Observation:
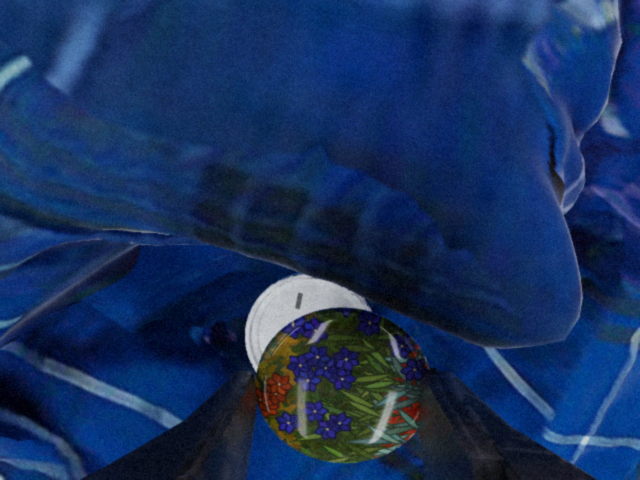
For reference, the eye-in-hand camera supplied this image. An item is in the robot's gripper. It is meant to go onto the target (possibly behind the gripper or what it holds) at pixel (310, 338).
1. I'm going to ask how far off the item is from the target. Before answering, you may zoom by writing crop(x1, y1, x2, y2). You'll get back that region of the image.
crop(200, 170, 510, 480)
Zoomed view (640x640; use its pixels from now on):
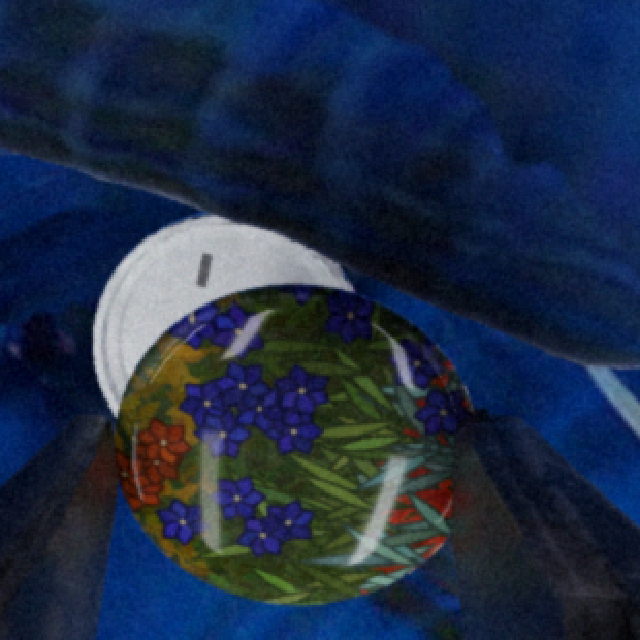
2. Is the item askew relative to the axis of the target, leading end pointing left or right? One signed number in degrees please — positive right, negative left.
-1
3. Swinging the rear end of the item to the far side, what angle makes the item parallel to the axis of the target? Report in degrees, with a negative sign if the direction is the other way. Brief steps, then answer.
Leading end at (295, 445)
10 mm back along its center line: (294, 494)
If it were straight, that would be at (294, 480)
The difference has a component of 15.0 px to the far side
At about 8.43 px/mm, that's 15.0 / 8.43 = 1.8 mm
Its rear end leans asin(1.8 / 10) = 10° that way, so its leading end points to the near side
Answer: -10
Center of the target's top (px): (228, 348)
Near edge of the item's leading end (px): (317, 282)
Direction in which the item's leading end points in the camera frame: [0.04, -0.32, 0.95]
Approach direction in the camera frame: [0.05, -0.14, 0.99]
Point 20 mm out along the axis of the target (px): (219, 394)
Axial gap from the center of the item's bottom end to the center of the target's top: 37.0 mm
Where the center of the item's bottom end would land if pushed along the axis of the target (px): (298, 349)
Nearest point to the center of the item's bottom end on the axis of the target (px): (208, 443)
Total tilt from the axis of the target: 10°
